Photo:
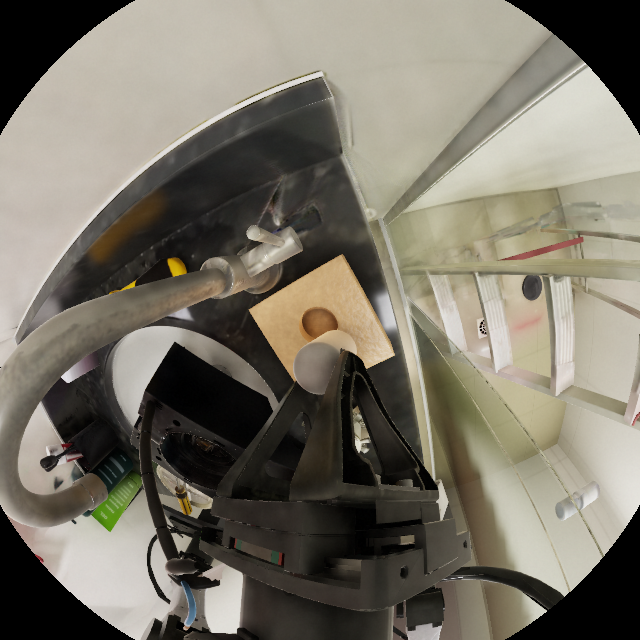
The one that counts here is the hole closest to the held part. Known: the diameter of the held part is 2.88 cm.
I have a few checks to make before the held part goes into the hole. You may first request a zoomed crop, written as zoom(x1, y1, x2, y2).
zoom(250, 290, 410, 450)
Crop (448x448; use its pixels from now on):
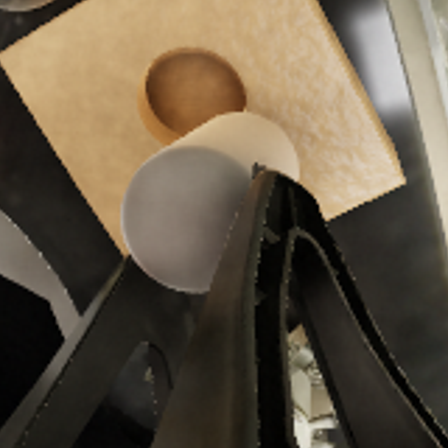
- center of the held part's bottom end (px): x=242, y=167
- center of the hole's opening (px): x=190, y=101
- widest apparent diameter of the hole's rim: 111 px
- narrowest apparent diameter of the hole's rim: 104 px
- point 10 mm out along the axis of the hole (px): x=185, y=112
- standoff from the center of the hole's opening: 16 mm
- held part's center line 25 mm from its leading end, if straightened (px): x=233, y=210
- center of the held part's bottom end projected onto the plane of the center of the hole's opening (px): x=247, y=145
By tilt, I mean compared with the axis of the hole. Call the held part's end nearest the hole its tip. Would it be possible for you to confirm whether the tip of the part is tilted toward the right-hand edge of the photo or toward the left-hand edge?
It is tilted toward the right-hand edge.
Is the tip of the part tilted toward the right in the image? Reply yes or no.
yes
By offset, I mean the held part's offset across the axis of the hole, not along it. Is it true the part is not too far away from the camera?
No
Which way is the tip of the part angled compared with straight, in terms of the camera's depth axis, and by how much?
Away from the camera, 7.5°
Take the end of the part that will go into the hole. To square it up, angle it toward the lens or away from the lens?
Toward the lens
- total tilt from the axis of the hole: 12.1 degrees
